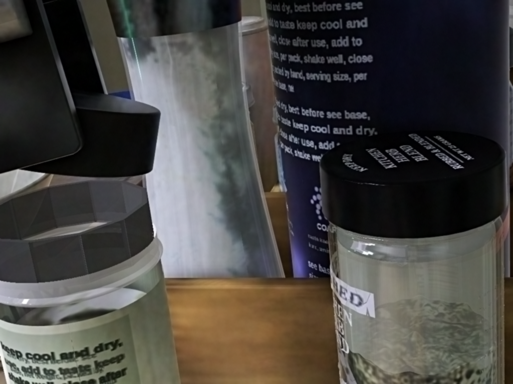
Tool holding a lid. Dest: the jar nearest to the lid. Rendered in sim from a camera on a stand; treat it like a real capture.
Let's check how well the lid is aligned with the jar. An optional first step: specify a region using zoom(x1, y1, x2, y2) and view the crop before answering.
zoom(0, 90, 250, 340)
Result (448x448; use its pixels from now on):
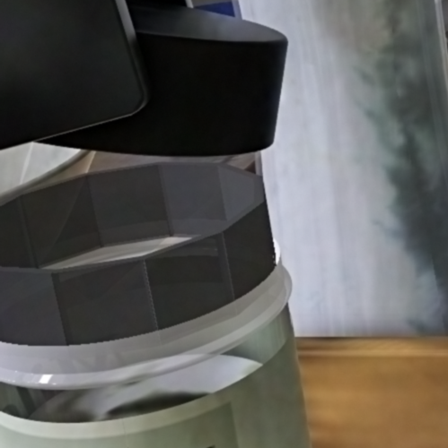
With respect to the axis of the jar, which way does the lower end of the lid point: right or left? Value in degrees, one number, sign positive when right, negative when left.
-18
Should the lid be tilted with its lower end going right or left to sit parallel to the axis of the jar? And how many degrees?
Right, 18 deg
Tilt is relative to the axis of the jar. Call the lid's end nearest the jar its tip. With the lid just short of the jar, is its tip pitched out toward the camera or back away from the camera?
Out toward the camera
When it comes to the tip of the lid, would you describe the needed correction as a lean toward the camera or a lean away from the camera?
Away
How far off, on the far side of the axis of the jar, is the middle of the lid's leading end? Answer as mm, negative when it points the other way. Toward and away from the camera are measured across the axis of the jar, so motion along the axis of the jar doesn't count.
2.4
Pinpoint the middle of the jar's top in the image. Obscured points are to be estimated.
[111, 211]
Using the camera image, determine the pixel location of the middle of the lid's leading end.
[96, 116]
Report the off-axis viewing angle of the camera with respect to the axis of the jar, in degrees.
72 deg
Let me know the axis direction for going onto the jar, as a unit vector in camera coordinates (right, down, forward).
[0.11, 0.94, 0.32]
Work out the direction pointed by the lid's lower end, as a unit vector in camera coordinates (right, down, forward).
[-0.17, 0.97, 0.18]
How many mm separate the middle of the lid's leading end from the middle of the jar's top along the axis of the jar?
13.8 mm
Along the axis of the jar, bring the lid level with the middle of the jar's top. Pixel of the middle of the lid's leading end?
[114, 206]
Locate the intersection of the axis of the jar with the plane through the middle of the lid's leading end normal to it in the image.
[93, 121]
